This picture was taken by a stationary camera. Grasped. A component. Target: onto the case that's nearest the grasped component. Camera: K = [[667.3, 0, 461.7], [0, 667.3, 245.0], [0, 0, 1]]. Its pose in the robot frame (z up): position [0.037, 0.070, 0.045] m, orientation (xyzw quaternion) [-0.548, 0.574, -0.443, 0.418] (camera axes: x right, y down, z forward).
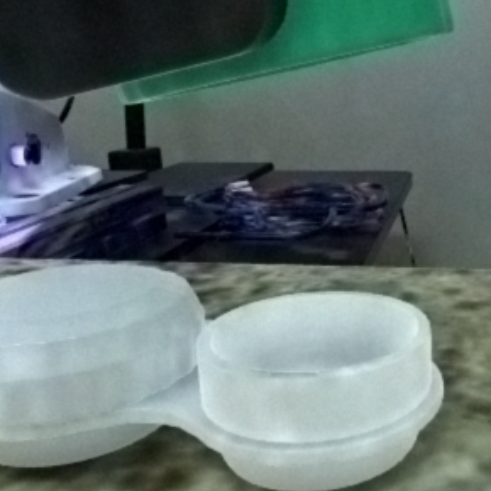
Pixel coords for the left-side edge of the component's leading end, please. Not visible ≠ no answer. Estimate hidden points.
[127, 105]
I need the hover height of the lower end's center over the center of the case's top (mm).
30 mm
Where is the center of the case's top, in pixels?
[317, 327]
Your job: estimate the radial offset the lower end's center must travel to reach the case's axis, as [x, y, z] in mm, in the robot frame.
[6.5, 0.5, 0.0]
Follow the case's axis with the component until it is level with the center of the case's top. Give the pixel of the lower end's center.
[312, 349]
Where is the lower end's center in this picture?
[296, 67]
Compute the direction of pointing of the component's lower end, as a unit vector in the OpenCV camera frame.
[0.21, 0.94, 0.29]
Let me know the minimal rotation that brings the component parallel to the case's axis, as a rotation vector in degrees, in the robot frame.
[13, 1, 0]
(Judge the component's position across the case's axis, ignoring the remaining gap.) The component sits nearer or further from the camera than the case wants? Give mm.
Nearer, 7 mm.
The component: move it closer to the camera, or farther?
Farther
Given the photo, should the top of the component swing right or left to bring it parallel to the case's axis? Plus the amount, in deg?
right, 13°
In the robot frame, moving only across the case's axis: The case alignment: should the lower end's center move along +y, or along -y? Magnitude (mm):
+y, 1 mm
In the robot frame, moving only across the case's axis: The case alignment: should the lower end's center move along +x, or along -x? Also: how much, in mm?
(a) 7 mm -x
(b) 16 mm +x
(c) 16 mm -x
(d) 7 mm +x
d
